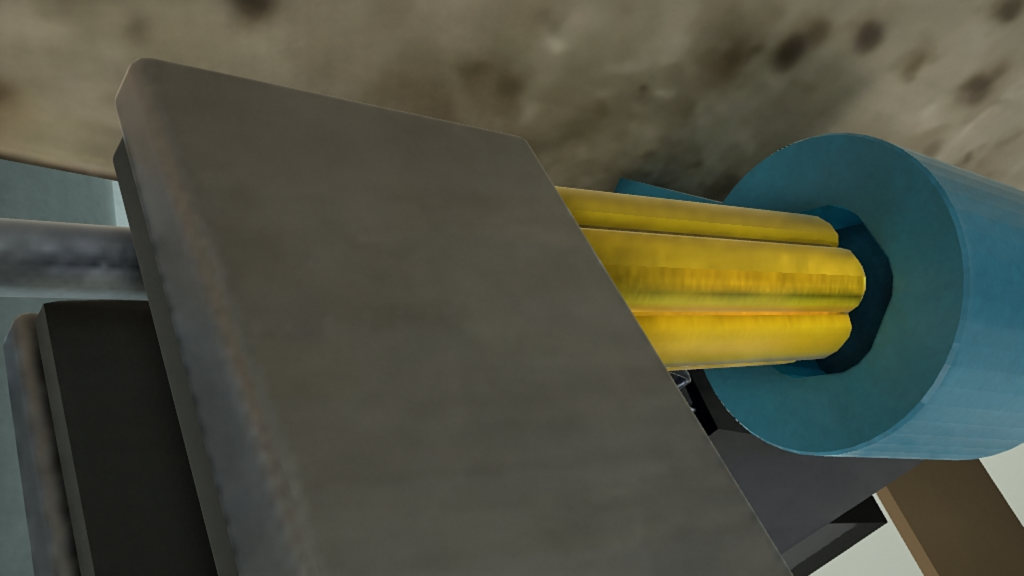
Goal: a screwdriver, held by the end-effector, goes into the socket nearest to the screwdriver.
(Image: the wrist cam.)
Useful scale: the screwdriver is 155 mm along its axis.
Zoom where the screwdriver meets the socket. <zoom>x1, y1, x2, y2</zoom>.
<zoom>460, 10, 1000, 550</zoom>
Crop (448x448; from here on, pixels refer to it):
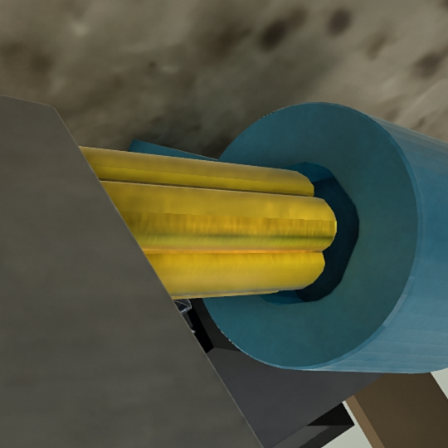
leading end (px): (287, 232)
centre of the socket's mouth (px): (292, 233)
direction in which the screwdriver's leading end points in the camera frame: [0.74, 0.02, 0.67]
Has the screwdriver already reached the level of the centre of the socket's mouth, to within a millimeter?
yes
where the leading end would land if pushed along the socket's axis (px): (291, 233)
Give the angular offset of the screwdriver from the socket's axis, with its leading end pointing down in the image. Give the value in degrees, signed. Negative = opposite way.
-5
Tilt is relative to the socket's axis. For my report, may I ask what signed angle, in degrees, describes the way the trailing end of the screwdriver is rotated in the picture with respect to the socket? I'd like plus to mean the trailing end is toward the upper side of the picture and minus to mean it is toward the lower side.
-5°
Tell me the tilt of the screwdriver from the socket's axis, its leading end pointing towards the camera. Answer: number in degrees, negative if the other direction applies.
-5
